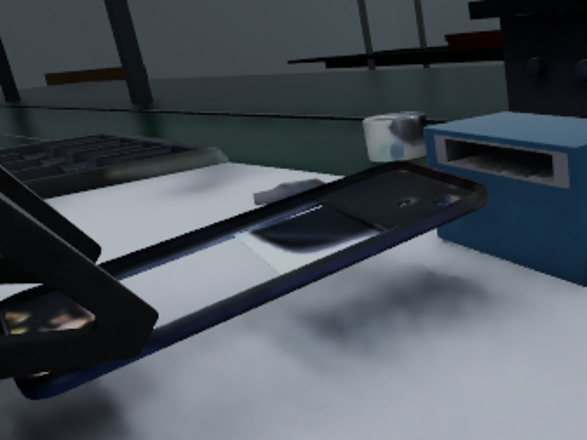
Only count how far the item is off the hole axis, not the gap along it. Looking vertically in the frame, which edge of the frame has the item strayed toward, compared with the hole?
The bottom edge
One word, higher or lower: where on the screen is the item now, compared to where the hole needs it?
lower
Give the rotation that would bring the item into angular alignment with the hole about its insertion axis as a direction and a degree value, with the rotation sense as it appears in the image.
anticlockwise 2.7 deg
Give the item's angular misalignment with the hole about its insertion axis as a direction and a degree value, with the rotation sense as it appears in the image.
clockwise 2.7 deg
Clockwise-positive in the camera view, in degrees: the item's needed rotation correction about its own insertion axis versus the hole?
-2.7°
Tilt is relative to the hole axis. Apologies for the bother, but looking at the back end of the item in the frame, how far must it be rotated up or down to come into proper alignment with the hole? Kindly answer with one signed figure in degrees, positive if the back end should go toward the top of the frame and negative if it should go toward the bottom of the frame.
+6.1°
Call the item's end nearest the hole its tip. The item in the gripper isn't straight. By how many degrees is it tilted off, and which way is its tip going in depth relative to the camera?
1.9°, tip toward the camera
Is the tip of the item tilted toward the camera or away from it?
toward
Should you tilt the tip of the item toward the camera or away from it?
away
